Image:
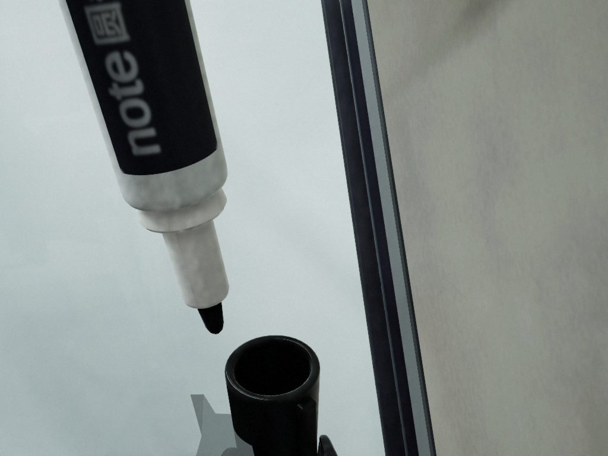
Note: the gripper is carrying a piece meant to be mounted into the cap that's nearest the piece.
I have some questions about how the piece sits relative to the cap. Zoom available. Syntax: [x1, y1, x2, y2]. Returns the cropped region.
[30, 126, 360, 456]
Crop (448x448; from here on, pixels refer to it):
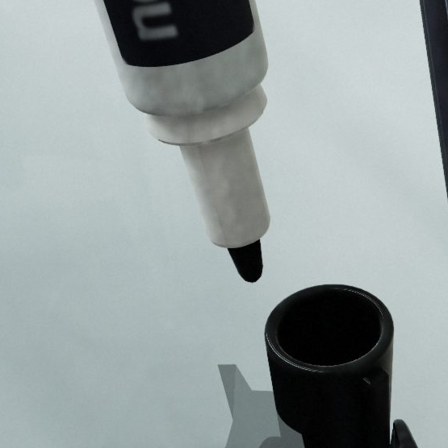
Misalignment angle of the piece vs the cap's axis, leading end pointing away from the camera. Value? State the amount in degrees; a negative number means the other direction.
-2
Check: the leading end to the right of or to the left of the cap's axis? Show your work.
Leading end at [253, 280], cap at [329, 324]
Gap along the axis ≈ 0.1 mm
Pushed straight in, it lands at [253, 280]
Its miss has a component of 71.6 px to the left
Scale that way ≈ 8.82 px/mm
Offset = 71.6 / 8.82 = 8.1 mm
Final answer: Left
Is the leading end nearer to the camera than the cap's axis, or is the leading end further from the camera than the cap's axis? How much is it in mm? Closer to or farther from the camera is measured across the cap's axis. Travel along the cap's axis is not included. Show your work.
Leading end at [253, 280], cap at [329, 324]
Gap along the axis ≈ 0.1 mm
Pushed straight in, it lands at [253, 280]
Its miss has a component of 50.9 px further from the camera
Scale that way ≈ 5.86 px/mm
Offset = 50.9 / 5.86 = 8.7 mm
Final answer: Further, 8.7 mm
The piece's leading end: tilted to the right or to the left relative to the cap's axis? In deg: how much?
Right, 8°
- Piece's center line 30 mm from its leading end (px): [190, 50]
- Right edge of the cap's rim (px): [381, 319]
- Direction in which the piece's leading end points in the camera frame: [0.15, 0.85, 0.50]
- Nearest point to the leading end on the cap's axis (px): [329, 324]
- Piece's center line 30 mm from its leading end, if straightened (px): [229, 49]
